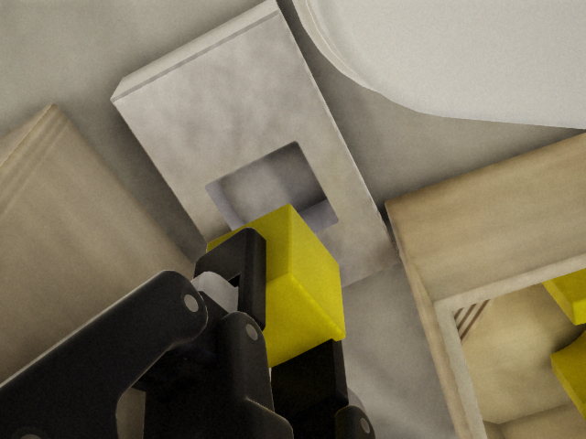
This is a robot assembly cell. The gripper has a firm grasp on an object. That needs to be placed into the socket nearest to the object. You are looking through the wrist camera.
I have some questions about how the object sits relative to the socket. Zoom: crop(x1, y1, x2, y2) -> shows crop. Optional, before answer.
crop(70, 40, 430, 400)
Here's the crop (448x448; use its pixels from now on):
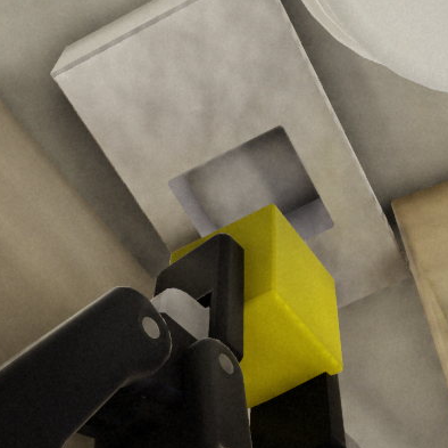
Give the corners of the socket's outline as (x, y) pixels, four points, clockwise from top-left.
(165, 181), (281, 124), (335, 226), (227, 277)
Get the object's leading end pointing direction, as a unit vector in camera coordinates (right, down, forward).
[-0.01, -0.64, 0.77]
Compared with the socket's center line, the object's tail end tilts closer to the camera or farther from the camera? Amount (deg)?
Farther, 10.8 deg
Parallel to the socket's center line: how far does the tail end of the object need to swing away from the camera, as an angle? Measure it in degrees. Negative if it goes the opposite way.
-10.8
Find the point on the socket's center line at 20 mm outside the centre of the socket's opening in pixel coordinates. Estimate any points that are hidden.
(257, 244)
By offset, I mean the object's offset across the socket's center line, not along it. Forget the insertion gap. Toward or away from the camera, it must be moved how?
Toward the camera
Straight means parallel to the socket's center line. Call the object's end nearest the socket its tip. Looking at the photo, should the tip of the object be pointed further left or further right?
It should be pointed further left.
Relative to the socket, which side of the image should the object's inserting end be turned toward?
Left
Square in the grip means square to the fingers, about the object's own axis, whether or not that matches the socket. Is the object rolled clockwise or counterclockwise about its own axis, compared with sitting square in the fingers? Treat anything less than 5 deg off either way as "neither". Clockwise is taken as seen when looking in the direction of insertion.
Clockwise
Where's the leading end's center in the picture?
(253, 265)
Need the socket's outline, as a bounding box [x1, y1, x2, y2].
[165, 124, 335, 277]
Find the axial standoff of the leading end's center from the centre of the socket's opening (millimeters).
7.4 mm
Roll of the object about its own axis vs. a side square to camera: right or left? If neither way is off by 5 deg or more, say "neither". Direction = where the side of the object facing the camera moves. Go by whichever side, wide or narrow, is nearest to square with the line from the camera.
Left
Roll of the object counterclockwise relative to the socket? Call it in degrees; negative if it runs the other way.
5.9
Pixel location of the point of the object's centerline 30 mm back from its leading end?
(252, 358)
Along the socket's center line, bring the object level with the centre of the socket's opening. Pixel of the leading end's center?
(252, 250)
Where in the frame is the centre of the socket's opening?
(253, 204)
